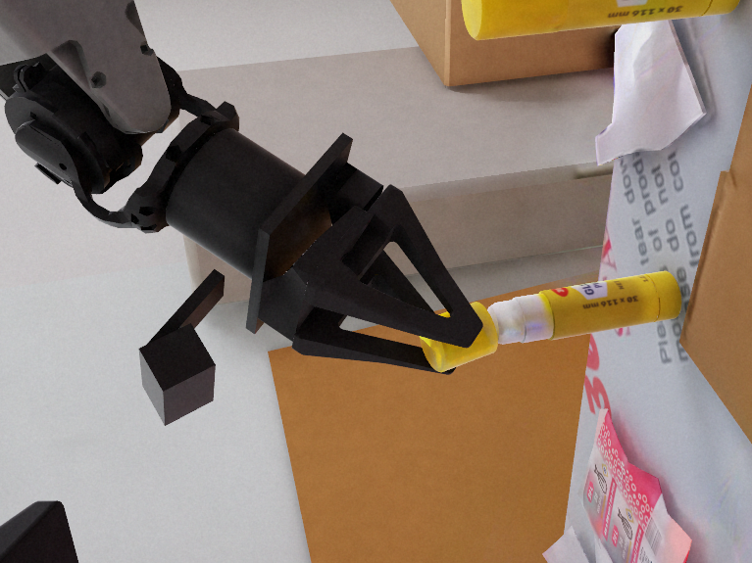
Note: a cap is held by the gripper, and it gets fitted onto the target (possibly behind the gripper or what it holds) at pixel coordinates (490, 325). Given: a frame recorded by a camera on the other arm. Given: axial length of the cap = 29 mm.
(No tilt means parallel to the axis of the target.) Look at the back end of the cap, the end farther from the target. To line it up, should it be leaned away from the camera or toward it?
Away
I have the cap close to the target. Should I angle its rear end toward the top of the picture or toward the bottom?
Top
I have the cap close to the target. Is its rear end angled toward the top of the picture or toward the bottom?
Bottom
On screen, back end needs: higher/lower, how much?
Higher, 9°
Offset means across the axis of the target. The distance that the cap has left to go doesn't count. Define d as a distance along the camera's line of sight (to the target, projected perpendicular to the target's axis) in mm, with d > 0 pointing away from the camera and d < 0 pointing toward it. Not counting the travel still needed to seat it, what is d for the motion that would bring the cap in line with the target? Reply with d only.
7.3
